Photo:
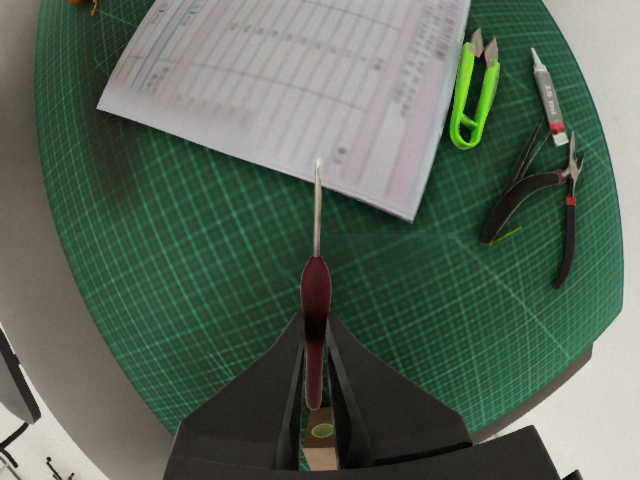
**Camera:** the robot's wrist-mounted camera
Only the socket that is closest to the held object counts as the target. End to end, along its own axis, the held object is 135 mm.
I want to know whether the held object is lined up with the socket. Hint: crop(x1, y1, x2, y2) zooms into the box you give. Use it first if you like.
crop(280, 350, 390, 460)
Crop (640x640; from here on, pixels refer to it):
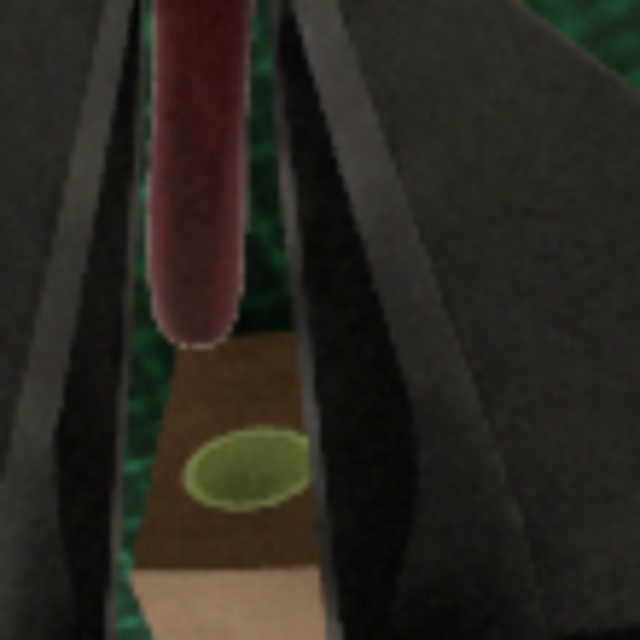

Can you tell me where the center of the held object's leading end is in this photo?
[195, 333]

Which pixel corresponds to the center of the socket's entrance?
[251, 468]

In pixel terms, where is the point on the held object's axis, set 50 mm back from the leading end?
[201, 11]

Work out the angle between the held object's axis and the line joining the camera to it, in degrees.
31°

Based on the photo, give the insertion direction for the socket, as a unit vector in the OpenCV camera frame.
[0.19, 0.97, 0.14]

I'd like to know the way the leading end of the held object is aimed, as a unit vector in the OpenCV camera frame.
[-0.03, 0.91, 0.41]

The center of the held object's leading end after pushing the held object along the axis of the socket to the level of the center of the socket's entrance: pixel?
[228, 444]

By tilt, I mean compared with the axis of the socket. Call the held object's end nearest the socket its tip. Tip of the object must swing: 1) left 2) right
2

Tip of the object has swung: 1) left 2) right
1

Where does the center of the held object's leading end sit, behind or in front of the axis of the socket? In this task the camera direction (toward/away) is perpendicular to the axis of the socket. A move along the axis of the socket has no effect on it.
Behind

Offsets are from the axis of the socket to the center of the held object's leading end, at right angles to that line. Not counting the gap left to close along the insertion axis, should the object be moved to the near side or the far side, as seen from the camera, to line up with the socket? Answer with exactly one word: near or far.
near

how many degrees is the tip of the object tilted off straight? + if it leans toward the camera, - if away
-18°

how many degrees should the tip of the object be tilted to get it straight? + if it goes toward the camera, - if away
+18°
